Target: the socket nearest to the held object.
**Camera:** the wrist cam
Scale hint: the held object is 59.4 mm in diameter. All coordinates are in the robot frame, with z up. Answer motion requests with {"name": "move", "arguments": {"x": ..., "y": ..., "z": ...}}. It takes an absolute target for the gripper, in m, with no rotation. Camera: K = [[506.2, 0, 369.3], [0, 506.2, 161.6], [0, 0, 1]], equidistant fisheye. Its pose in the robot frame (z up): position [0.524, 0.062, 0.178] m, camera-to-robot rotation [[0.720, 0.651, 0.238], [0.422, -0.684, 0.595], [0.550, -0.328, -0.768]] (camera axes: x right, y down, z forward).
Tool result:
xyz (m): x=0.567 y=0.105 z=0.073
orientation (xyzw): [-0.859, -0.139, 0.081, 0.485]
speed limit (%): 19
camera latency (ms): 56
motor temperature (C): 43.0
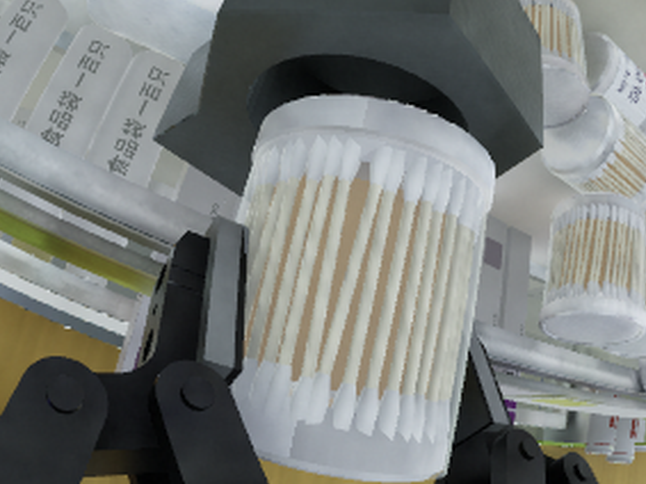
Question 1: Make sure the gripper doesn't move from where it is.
{"name": "move", "arguments": {"x": 0.567, "y": 0.105, "z": 0.073}}
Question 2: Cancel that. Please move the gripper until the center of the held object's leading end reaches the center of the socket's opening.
{"name": "move", "arguments": {"x": 0.560, "y": 0.112, "z": 0.067}}
